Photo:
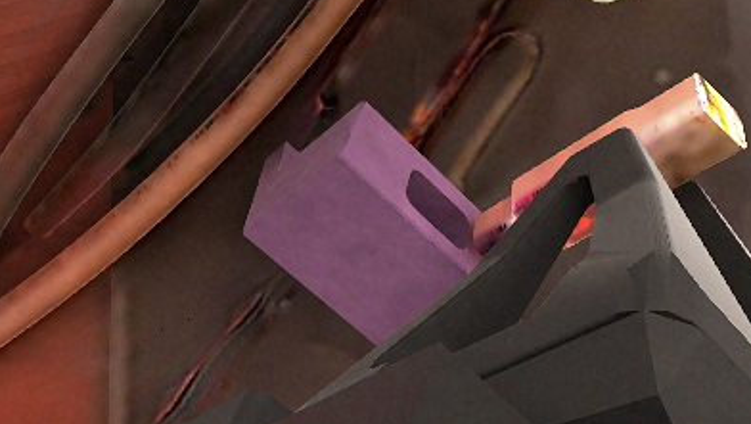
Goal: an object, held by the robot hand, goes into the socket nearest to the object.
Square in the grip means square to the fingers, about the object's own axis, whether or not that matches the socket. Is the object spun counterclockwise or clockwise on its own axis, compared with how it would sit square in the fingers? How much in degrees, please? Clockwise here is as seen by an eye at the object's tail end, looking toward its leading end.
Counterclockwise, 11.0°
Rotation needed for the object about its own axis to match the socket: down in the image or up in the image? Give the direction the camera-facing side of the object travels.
Up
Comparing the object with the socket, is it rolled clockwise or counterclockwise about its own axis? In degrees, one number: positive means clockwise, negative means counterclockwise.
-10.3
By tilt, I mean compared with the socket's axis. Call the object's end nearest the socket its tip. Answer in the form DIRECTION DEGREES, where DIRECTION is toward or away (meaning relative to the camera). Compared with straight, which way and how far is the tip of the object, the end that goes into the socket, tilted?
away 11.3
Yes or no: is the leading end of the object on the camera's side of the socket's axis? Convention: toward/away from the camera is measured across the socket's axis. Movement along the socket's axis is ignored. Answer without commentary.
No
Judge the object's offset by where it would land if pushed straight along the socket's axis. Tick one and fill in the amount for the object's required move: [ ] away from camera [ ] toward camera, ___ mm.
Toward camera, 5.9 mm
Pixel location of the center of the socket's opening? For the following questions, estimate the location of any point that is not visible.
x=438, y=209
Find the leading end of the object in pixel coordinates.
x=492, y=242
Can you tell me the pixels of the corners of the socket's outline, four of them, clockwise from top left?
x=412, y=164, x=470, y=219, x=465, y=255, x=403, y=198
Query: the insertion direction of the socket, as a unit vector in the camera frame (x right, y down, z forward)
[-0.76, 0.59, 0.26]
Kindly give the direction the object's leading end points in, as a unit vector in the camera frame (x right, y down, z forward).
[-0.74, 0.50, 0.45]
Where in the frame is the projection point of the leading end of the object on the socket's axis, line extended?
x=448, y=202
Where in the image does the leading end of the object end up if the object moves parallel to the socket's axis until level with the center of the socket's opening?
x=482, y=249
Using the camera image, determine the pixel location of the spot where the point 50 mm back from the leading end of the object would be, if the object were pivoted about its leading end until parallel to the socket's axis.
x=678, y=106
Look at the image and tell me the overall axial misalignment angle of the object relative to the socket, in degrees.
12.1°
